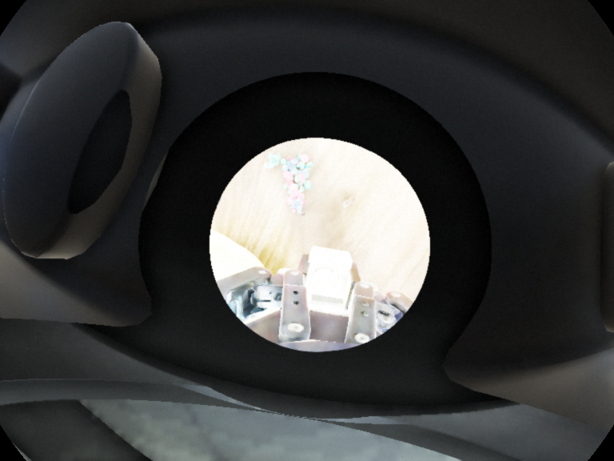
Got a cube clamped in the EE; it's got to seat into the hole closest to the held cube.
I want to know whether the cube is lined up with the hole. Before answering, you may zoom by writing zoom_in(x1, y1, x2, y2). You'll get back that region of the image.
zoom_in(270, 230, 380, 340)
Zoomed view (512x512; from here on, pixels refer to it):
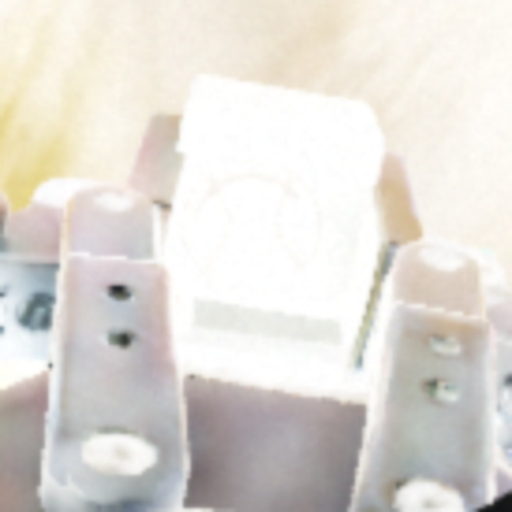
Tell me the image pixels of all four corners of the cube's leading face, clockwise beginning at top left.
(169,233), (337,262), (347,325), (152,292)
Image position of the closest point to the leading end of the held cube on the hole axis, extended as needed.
(280,264)
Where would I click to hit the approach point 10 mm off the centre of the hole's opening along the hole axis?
(282,252)
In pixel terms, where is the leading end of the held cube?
(251,276)
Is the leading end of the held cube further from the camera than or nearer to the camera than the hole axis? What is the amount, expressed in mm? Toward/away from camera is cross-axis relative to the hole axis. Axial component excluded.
6.7 mm nearer
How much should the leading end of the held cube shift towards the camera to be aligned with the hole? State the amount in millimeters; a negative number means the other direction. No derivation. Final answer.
-6.7
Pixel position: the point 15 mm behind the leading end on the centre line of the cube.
(268,192)
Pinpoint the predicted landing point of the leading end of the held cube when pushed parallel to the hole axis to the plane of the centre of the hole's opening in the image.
(247,318)
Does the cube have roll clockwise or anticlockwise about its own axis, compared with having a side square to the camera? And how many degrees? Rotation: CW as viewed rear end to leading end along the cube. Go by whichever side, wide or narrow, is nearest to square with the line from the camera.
3 deg anticlockwise
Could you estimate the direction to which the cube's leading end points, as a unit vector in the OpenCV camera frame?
[-0.16, 0.98, 0.12]
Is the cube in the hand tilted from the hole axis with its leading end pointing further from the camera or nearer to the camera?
nearer
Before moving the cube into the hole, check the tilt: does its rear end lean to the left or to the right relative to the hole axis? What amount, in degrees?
5 deg right
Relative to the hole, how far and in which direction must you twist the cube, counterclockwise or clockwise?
Twist it 5° clockwise.
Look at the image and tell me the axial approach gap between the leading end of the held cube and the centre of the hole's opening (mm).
7.8
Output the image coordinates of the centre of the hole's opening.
(276,304)
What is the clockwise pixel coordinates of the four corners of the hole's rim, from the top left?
(197,258), (371,279), (368,358), (165,332)
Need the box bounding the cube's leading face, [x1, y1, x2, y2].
[152, 233, 347, 325]
